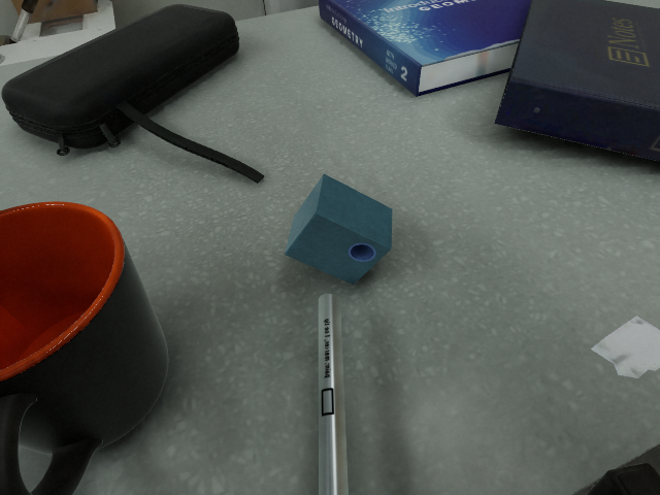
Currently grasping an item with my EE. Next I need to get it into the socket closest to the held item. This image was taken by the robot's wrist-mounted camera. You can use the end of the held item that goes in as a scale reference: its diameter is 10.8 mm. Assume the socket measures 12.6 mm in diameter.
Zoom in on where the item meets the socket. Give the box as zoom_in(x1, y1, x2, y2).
zoom_in(240, 200, 410, 370)
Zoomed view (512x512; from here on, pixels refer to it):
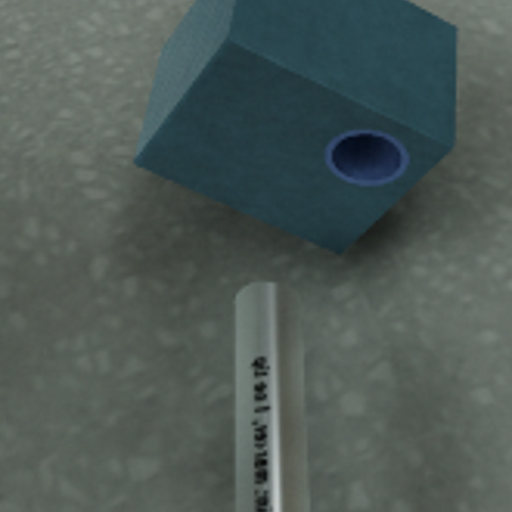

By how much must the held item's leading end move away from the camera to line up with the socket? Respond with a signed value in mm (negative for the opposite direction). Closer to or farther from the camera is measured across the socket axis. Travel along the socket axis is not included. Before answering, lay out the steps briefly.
Leading end at [267, 295], socket at [366, 158]
Gap along the axis ≈ 33.0 mm
Pushed straight in, it lands at [289, 147]
Its miss has a component of 1.6 px towards the camera
Scale that way ≈ 3.7 px/mm
Offset = 1.6 / 3.7 = 0.4 mm
So: 0.4

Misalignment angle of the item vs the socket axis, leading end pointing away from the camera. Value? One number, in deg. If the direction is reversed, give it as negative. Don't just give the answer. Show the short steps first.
Leading end at [267, 295]
30 mm back along its center line: [271, 463]
If it were straight, that would be at [243, 461]
The difference has a component of 0.7 px away from the camera
At about 3.28 px/mm, that's 0.7 / 3.28 = 0.2 mm
Its rear end leans asin(0.2 / 30) = 0° that way
So: 0

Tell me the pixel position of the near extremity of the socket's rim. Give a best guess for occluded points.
[370, 134]

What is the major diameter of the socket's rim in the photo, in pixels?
70

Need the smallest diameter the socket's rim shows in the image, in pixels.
46

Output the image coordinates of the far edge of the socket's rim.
[363, 180]

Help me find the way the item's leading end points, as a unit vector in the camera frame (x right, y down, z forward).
[-0.02, -0.75, 0.67]
